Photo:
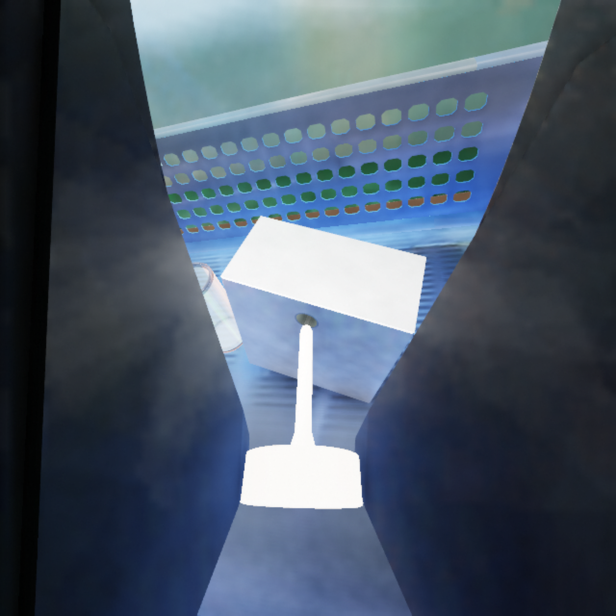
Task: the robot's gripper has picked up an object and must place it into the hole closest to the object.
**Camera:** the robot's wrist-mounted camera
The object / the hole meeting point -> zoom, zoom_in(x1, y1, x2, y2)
zoom_in(240, 290, 360, 410)
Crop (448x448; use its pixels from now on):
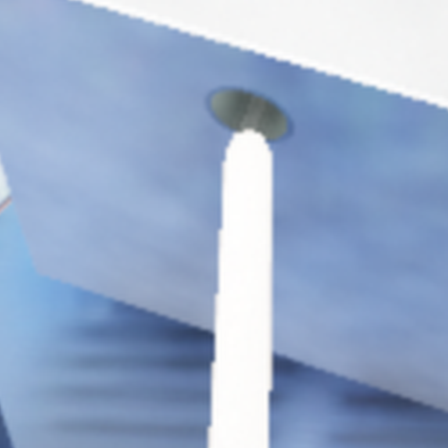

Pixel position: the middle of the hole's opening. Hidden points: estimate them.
[249, 115]

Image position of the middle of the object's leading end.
[248, 139]

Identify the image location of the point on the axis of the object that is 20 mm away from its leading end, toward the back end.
[243, 323]

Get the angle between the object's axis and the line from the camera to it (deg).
58

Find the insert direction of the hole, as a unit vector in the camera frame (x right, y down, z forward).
[0.32, -0.78, 0.54]

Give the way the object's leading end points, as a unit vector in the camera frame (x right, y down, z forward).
[0.02, -0.81, 0.58]

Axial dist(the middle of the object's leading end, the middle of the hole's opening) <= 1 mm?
yes

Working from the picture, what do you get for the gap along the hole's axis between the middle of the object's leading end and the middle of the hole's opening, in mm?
1

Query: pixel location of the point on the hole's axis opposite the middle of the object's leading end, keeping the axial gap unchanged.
[247, 120]

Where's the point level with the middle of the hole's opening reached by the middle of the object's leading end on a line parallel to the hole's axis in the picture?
[250, 134]

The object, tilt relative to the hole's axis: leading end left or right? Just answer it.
left

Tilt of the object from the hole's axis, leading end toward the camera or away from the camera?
away

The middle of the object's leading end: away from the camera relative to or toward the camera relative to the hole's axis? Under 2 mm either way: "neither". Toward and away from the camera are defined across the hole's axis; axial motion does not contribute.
away

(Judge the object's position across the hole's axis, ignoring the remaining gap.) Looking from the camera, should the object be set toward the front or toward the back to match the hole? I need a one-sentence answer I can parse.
It should be set toward the front.

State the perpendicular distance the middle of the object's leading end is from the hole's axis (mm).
4
